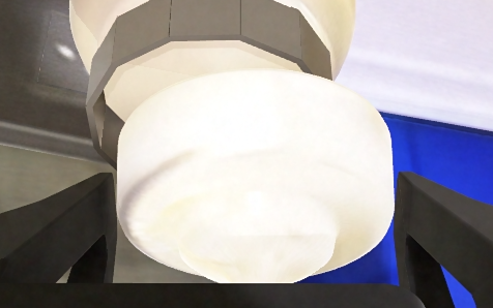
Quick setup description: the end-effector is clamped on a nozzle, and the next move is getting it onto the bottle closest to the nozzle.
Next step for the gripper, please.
Swing the nozzle's rear end 11 degrees closer to the camera, pivoting on its leading end. Move the nozzle 8.8 mm left. Then slide it straight on.
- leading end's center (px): (254,148)
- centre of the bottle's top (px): (210,127)
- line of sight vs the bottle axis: 47 degrees
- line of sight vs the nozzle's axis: 60 degrees
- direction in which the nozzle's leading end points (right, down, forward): [0.01, -0.88, 0.48]
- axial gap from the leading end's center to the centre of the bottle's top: 5.5 mm
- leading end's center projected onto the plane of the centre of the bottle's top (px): (254,127)
